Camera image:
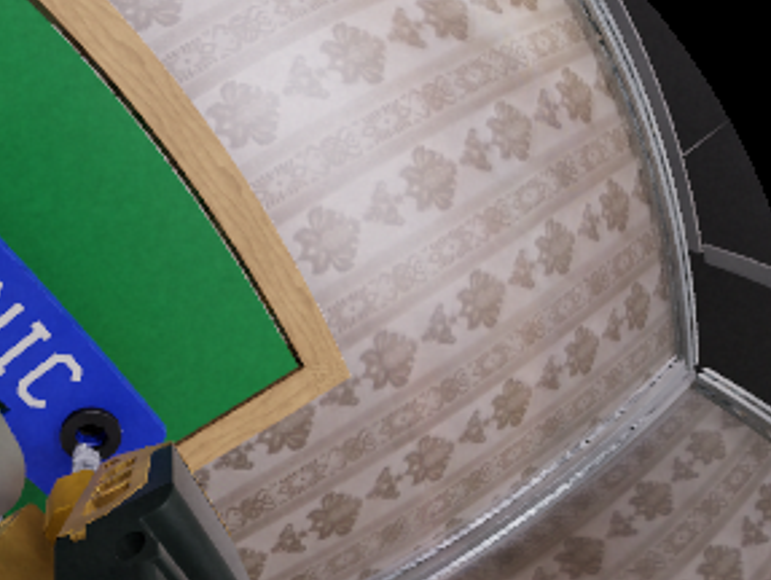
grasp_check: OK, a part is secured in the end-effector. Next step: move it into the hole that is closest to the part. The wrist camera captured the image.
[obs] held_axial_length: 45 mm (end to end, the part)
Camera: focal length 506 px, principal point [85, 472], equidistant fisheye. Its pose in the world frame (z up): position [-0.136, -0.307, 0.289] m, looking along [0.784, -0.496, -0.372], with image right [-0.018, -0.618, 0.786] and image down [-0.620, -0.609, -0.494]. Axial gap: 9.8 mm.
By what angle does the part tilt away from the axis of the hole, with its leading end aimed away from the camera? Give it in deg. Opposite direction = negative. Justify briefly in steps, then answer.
If it were straight, the part would be seen about 36° from end-on
It's seen about 33° from end-on
Its rear end leans 36 - 33 = 3° toward the camera, so its leading end points away from the camera
=> 3

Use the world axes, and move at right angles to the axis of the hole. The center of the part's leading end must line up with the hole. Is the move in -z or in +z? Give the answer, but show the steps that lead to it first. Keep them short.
Move right ≈ 2.0 mm, along [-0.01, -0.60, 0.80]
Move away from the camera ≈ -0.2 mm, along [-0.01, -0.80, -0.60]
z: 2.0 × 0.8 + -0.2 × -0.6 = 1.7 mm
=> +z

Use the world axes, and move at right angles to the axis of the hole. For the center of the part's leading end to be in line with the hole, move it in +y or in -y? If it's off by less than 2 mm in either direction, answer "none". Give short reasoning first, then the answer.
Move right ≈ 2.0 mm, along [-0.01, -0.60, 0.80]
Move away from the camera ≈ -0.2 mm, along [-0.01, -0.80, -0.60]
y: 2.0 × -0.6 + -0.2 × -0.8 = -1.0 mm
=> none

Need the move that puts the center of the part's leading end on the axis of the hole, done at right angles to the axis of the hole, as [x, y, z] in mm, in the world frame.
[0.0, -1.0, 1.8]

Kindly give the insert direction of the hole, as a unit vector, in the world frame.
[1.00, -0.01, 0.00]

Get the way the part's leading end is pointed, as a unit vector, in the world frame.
[1.00, -0.06, -0.03]

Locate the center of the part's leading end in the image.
[85, 453]

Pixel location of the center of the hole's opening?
[90, 438]

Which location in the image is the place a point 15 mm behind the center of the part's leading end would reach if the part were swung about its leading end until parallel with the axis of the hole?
[86, 479]

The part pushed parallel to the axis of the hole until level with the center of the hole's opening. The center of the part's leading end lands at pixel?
[85, 438]
